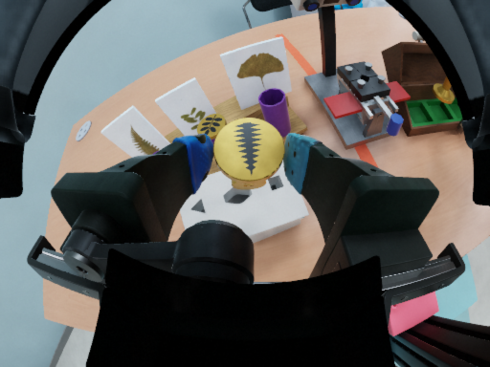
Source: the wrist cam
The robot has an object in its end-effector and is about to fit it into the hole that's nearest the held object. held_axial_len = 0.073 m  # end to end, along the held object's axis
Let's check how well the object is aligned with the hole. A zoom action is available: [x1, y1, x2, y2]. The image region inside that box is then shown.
[180, 130, 280, 230]
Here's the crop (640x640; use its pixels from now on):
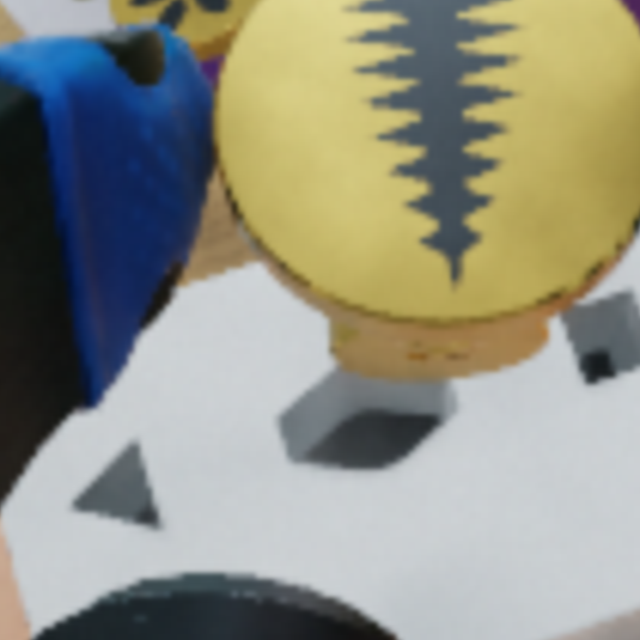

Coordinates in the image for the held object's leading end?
[437, 353]

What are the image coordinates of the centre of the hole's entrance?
[367, 413]

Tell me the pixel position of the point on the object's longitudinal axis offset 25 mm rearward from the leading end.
[438, 292]

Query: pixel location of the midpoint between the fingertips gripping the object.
[439, 87]

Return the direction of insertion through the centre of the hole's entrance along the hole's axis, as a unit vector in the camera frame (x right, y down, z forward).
[0.00, 0.30, 0.95]

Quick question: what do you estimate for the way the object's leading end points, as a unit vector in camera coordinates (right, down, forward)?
[0.01, 0.30, 0.95]

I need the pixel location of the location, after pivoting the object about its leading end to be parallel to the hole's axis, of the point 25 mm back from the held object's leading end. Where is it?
[441, 292]

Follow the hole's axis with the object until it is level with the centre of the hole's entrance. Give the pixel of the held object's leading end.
[434, 416]

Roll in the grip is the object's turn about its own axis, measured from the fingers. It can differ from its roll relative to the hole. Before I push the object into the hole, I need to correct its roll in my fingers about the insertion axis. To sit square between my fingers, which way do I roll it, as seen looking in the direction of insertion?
Clockwise

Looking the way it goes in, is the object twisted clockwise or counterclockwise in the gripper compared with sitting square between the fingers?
It's twisted counterclockwise in the gripper.

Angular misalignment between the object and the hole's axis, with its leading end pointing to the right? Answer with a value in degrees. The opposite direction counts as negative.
1
